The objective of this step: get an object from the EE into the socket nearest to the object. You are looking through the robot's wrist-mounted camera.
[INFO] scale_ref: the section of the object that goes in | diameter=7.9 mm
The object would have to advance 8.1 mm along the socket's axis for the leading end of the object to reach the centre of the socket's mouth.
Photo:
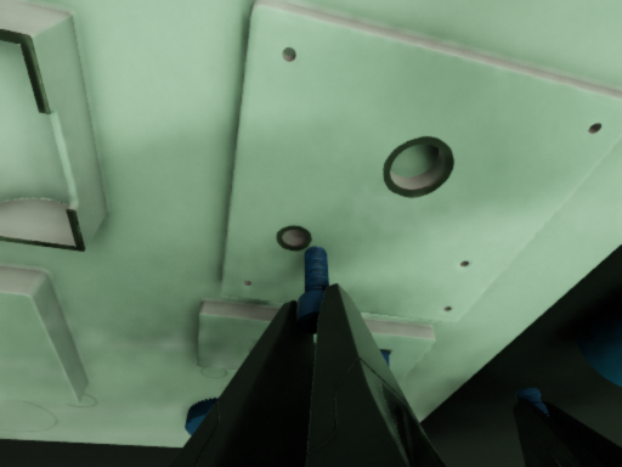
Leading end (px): [315, 254]
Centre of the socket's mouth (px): [294, 238]
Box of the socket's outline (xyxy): [281, 229, 306, 247]
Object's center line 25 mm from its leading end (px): [317, 315]
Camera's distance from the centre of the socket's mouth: 13.4 cm
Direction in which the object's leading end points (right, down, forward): [-0.02, -0.69, 0.72]
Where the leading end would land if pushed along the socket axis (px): [314, 238]
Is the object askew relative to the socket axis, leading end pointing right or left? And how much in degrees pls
0 deg
